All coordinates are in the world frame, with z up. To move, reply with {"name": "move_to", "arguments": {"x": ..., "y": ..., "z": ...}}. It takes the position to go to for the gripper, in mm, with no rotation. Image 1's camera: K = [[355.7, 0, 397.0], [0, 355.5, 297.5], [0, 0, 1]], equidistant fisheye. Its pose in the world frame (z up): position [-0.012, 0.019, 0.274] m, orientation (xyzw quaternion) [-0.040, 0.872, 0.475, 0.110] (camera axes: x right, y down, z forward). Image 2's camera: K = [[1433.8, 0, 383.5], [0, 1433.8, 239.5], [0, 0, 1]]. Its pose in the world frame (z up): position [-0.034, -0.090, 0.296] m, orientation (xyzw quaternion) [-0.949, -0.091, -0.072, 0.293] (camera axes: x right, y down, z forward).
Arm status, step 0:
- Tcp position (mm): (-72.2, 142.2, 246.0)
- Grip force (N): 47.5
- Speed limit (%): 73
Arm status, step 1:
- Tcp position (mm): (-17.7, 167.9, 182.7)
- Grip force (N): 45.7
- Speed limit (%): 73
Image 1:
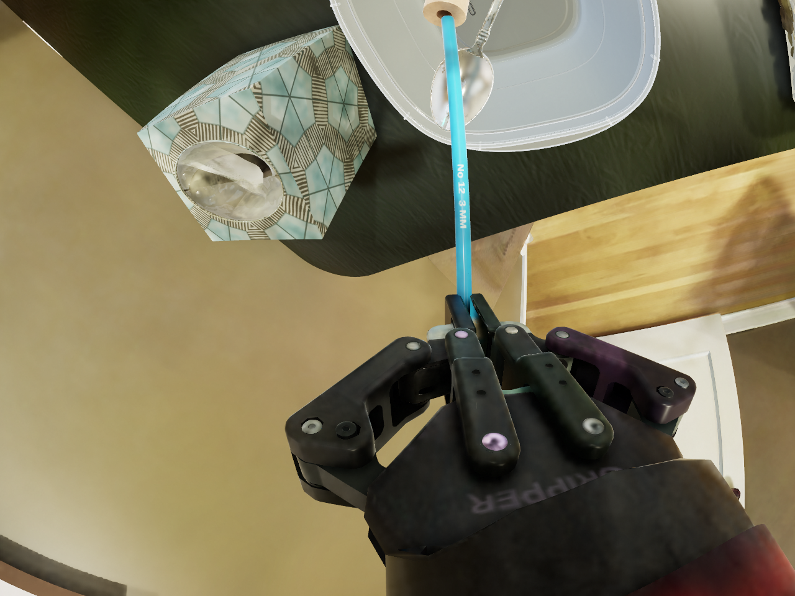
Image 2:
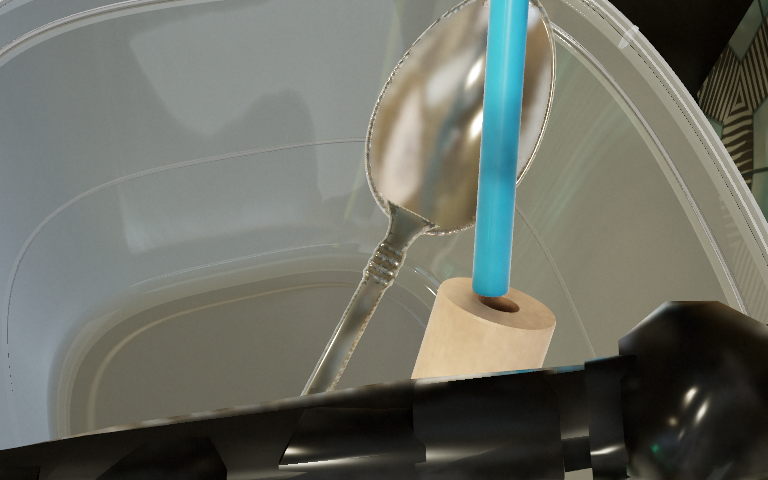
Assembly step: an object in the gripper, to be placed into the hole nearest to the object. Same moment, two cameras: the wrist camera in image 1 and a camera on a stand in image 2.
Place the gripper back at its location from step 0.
{"name": "move_to", "arguments": {"x": -72.2, "y": 142.2, "z": 246.0}}

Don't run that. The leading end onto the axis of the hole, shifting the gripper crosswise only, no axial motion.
{"name": "move_to", "arguments": {"x": -15.9, "y": 166.5, "z": 183.6}}

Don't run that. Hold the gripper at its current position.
{"name": "move_to", "arguments": {"x": -17.7, "y": 167.9, "z": 182.7}}
